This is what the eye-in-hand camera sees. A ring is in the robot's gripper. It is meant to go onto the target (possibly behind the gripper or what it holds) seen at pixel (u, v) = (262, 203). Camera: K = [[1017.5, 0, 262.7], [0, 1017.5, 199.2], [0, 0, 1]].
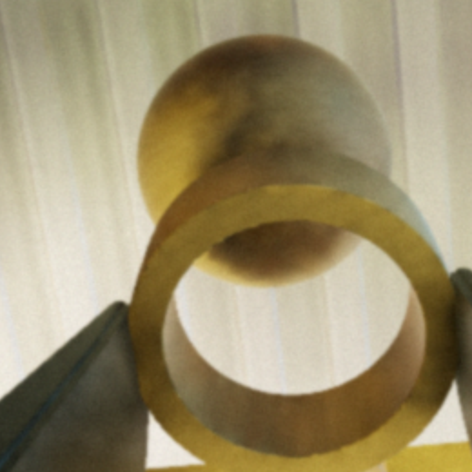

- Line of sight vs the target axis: 20°
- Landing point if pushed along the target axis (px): [291, 263]
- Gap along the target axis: 9.8 mm
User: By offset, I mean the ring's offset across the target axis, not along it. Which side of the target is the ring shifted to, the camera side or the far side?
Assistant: The far side, 9.2 mm.
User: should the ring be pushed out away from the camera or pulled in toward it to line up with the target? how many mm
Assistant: pulled in toward the camera, 9.2 mm
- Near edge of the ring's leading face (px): [292, 146]
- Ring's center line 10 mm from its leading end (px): [293, 323]
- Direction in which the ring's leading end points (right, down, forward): [0.01, -0.33, 0.94]
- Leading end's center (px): [291, 291]
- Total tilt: 0°
